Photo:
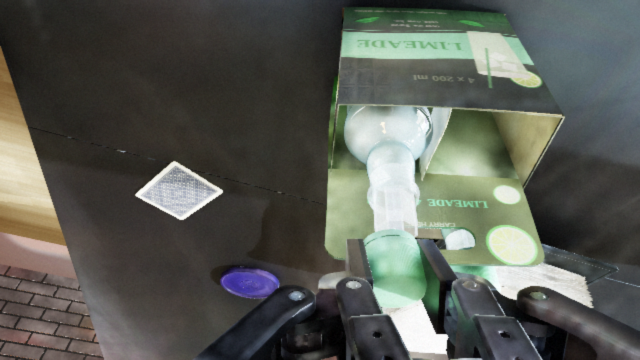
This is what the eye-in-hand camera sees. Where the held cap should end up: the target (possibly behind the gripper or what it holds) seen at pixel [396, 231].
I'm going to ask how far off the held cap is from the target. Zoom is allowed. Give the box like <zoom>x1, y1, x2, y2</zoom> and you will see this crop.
<zoom>300, 180, 440, 320</zoom>
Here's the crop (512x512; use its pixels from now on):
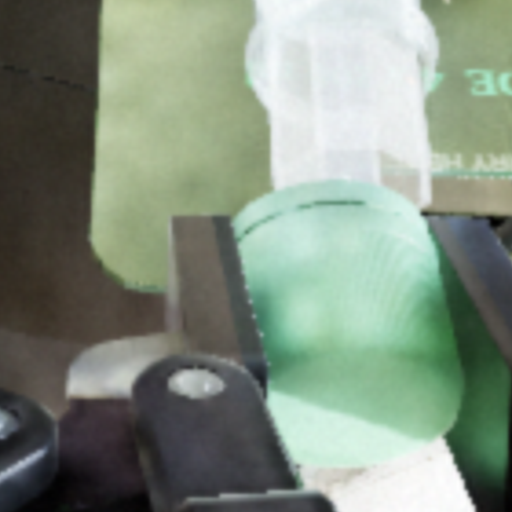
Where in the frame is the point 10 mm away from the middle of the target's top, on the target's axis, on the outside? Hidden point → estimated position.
(357, 259)
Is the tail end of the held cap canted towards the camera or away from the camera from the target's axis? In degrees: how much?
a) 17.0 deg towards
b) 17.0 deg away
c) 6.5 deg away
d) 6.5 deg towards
d
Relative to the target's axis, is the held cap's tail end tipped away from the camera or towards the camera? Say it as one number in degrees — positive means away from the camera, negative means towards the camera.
-6.5
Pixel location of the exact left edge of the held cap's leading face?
(221, 257)
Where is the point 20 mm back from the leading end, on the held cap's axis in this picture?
(348, 391)
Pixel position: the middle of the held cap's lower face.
(323, 246)
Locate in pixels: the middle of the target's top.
(351, 189)
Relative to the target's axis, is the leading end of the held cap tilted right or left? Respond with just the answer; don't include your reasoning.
left
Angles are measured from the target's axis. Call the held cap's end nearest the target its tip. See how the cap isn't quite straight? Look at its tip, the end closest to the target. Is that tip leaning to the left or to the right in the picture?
Left
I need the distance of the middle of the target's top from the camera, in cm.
17.5 cm
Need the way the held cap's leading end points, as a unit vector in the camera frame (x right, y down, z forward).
[0.01, -0.66, 0.75]
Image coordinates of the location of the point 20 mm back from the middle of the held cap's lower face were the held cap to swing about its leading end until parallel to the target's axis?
(334, 402)
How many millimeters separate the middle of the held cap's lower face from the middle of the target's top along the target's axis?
8 mm
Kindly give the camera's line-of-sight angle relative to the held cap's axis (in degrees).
52.0 deg
